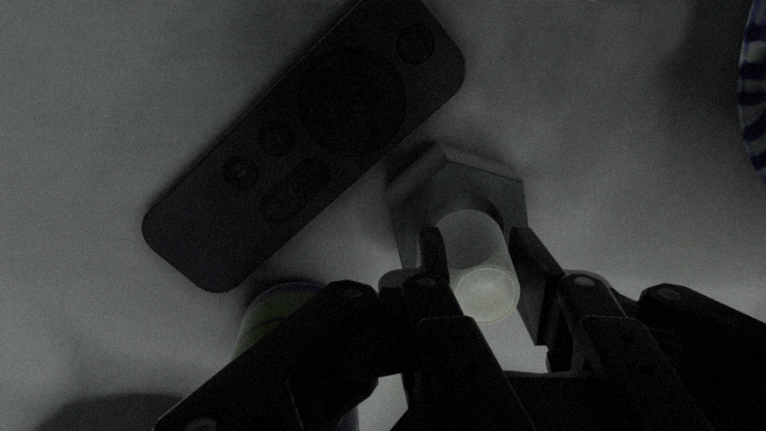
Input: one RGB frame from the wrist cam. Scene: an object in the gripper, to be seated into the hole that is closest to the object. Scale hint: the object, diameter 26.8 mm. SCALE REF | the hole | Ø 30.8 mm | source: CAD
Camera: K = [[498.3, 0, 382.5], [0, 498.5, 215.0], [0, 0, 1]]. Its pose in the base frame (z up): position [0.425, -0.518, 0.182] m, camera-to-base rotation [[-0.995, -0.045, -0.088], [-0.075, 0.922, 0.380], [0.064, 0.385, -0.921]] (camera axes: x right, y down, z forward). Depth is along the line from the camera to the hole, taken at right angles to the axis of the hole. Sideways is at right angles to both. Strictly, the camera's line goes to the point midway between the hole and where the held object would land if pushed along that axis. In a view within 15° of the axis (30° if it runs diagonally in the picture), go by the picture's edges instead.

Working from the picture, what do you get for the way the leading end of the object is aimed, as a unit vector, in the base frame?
[-0.06, -0.01, -1.00]
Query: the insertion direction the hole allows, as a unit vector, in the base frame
[0.00, 0.00, -1.00]
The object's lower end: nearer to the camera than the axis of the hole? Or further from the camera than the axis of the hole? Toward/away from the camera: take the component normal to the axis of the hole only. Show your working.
Leading end at (465, 243), hole at (462, 232)
Gap along the axis ≈ 4.7 mm
Pushed straight in, it lands at (462, 237)
Its miss has a component of 4.8 px further from the camera
Scale that way ≈ 2.41 px/mm
Offset = 4.8 / 2.41 = 2.0 mm
=> further
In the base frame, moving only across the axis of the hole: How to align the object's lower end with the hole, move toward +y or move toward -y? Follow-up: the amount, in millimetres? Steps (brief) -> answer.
Move to the right ≈ 0.7 mm, along [-0.85, -0.52, 0.00]
Move further from the camera ≈ -2.0 mm, along [-0.52, 0.85, 0.00]
y: 0.7 × -0.52 + -2.0 × 0.85 = -2.1 mm
=> 2.1 mm -y
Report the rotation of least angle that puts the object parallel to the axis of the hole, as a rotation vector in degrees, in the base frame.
[1, -4, 0]
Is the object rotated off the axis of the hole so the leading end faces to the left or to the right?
right
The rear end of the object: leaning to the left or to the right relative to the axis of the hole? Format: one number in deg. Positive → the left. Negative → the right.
3
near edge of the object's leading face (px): (450, 213)
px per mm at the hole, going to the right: 2.7
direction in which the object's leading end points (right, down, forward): [0.00, -0.39, 0.92]
